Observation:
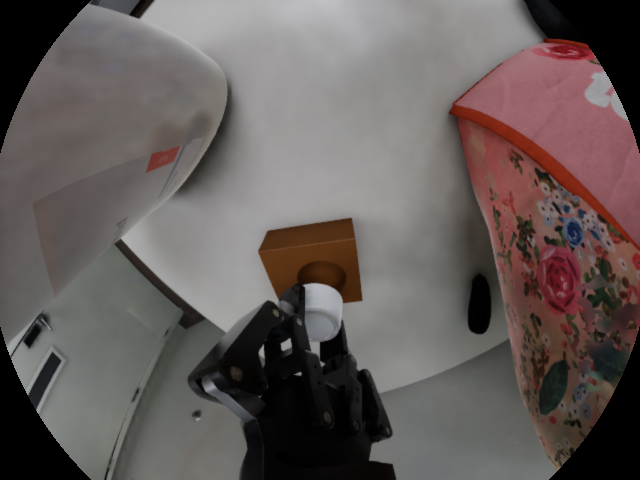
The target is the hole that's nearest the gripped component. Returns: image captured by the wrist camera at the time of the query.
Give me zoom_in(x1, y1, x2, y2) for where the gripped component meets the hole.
zoom_in(270, 230, 380, 340)
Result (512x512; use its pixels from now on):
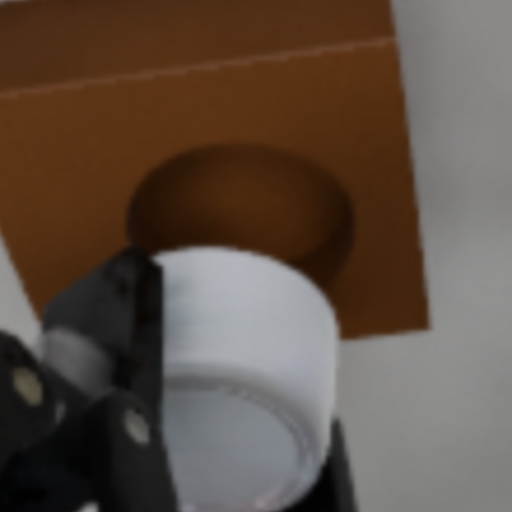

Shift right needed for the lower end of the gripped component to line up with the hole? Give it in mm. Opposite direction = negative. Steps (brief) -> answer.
Leading end at (214, 336), hole at (241, 234)
Gap along the axis ≈ 27.9 mm
Pushed straight in, it lands at (222, 233)
Its miss has a component of 18.7 px left
Scale that way ≈ 5.07 px/mm
Offset = 18.7 / 5.07 = 3.7 mm
So: 3.7

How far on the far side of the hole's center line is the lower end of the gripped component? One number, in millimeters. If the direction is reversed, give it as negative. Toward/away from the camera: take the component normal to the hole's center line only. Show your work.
Leading end at (214, 336), hole at (241, 234)
Gap along the axis ≈ 27.9 mm
Pushed straight in, it lands at (222, 233)
Its miss has a component of 0.5 px toward the camera
Scale that way ≈ 3.75 px/mm
Offset = 0.5 / 3.75 = 0.1 mm
So: -0.1

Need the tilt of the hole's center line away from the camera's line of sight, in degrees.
42

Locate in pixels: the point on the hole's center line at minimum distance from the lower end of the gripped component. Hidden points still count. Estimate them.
(235, 338)

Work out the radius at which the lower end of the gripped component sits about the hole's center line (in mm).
3.7
